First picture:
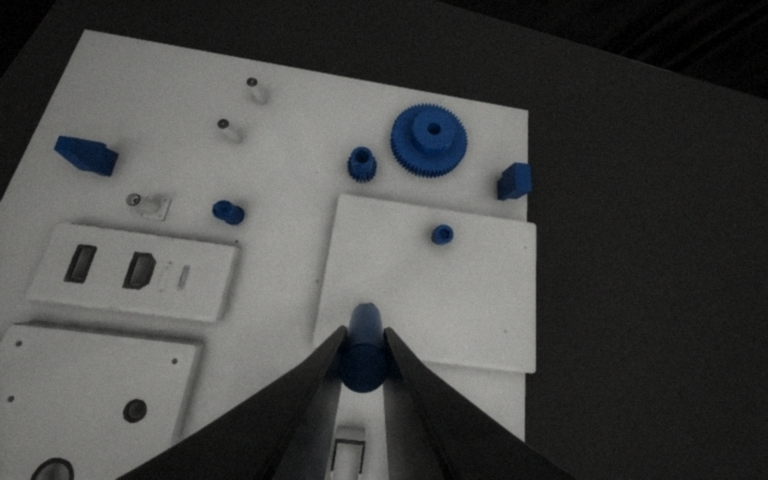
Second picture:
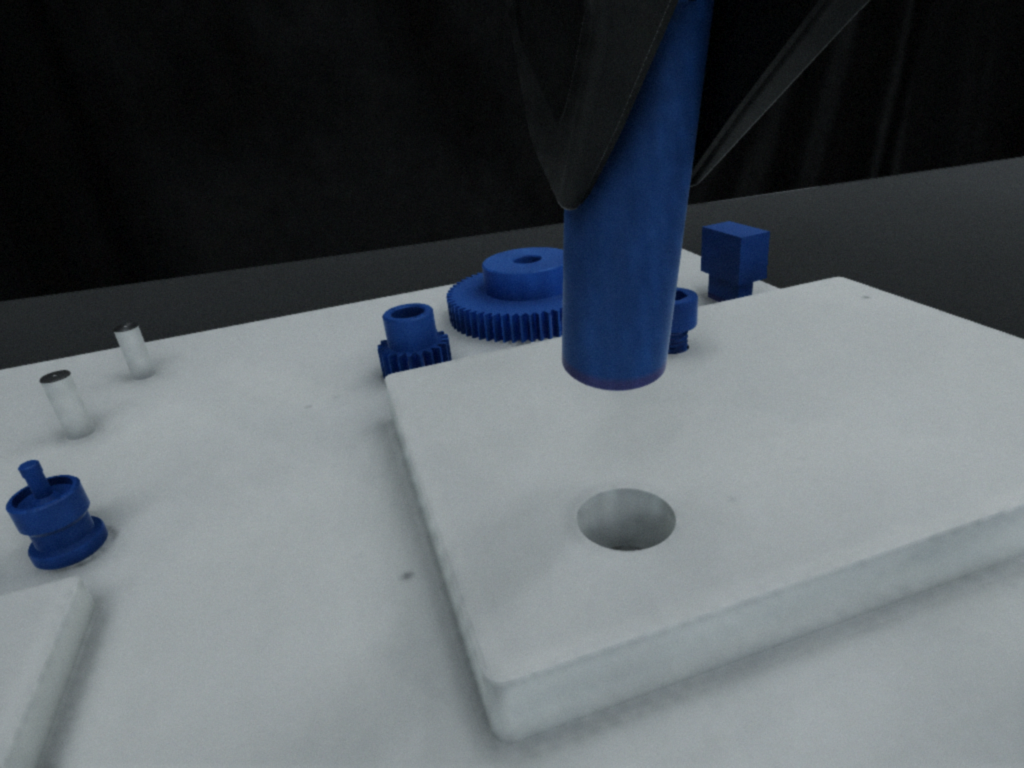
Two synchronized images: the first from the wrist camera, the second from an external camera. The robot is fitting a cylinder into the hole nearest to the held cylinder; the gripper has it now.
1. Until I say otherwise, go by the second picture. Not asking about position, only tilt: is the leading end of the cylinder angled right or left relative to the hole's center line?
Left
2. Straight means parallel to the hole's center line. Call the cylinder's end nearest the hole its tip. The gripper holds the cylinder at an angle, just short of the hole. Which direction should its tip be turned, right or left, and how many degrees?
Right, 5 degrees
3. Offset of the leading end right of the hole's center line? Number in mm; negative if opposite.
-1.3
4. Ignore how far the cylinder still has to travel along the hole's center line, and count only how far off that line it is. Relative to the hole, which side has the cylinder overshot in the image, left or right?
Left
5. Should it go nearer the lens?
Yes
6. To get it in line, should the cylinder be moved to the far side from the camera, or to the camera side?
To the camera side, 1.7 mm.
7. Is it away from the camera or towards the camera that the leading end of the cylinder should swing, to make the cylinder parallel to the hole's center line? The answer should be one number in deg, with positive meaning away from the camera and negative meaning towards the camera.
-9
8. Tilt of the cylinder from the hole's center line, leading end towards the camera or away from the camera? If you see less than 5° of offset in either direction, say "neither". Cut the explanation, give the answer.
Away
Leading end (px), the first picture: (366, 317)
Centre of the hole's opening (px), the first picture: (366, 314)
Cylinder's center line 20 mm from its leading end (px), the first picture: (365, 332)
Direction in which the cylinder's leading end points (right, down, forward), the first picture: [-0.06, 0.01, 1.00]
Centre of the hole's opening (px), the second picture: (625, 517)
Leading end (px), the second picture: (613, 362)
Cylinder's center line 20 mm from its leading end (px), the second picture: (621, 242)
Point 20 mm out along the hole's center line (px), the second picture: (623, 417)
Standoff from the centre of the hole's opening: 29.0 mm
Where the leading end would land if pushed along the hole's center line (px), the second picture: (618, 510)
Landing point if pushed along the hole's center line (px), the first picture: (365, 311)
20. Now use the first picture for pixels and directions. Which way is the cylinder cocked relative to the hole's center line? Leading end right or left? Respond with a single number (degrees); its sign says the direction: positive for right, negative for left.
1
